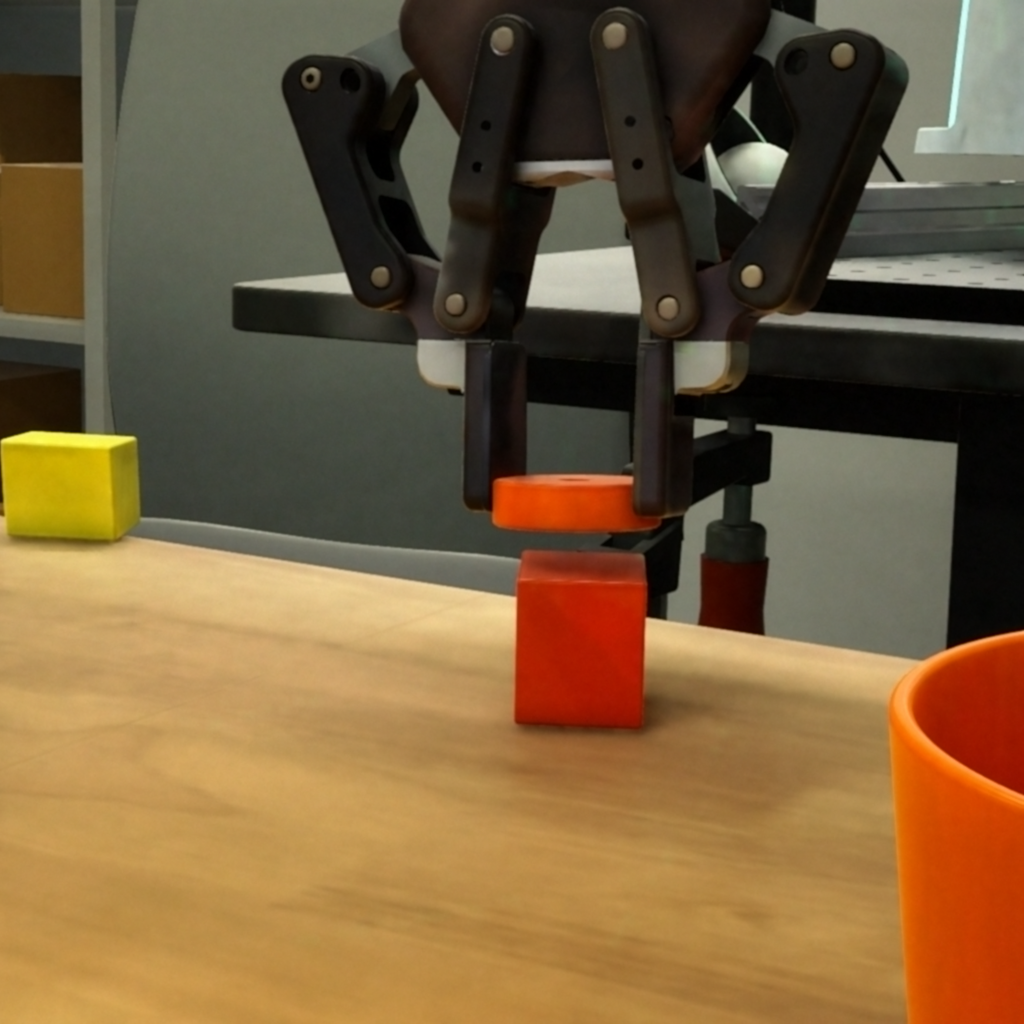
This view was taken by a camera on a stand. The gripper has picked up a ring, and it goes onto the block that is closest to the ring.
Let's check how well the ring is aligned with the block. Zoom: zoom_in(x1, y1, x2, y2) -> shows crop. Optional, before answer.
zoom_in(420, 390, 700, 670)
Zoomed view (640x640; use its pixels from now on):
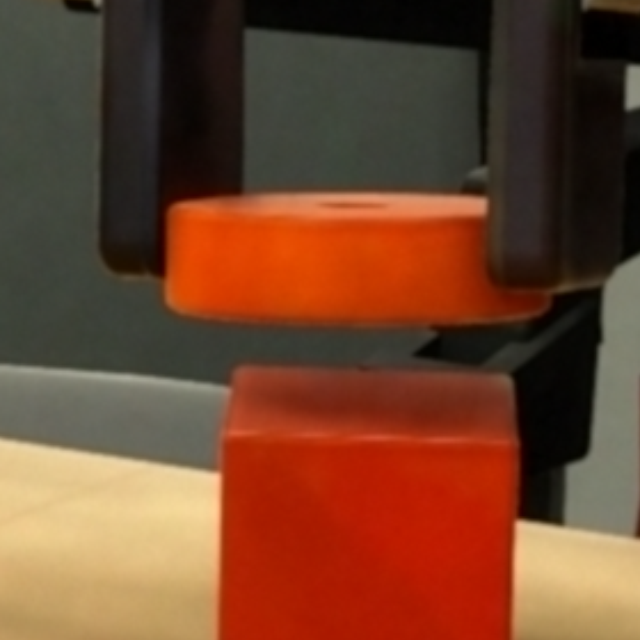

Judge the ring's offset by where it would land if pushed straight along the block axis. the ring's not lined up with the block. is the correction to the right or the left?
to the right

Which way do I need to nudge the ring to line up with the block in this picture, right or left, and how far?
Right, 1.6 mm

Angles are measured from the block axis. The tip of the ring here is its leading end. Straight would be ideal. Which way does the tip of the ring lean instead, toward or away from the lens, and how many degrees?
Toward the lens, 6°

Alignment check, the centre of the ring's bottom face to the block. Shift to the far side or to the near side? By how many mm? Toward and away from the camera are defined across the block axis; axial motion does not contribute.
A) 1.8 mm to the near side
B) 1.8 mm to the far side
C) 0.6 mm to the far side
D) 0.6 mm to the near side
B

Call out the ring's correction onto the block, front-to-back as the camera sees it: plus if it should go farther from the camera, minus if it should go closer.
+1.8 mm

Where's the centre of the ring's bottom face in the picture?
(358, 309)

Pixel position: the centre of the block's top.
(371, 400)

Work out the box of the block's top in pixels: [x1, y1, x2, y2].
[219, 360, 521, 442]

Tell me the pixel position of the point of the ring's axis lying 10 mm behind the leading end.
(359, 205)

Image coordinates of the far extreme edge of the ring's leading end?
(359, 293)

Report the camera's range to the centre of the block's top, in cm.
47.1 cm

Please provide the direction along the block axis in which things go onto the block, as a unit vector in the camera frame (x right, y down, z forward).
[-0.03, 0.98, 0.19]

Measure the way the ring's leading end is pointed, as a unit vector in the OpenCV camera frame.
[-0.01, 1.00, 0.08]

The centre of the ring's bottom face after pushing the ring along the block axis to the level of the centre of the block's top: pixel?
(355, 403)

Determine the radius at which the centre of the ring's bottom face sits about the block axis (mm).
2.4 mm
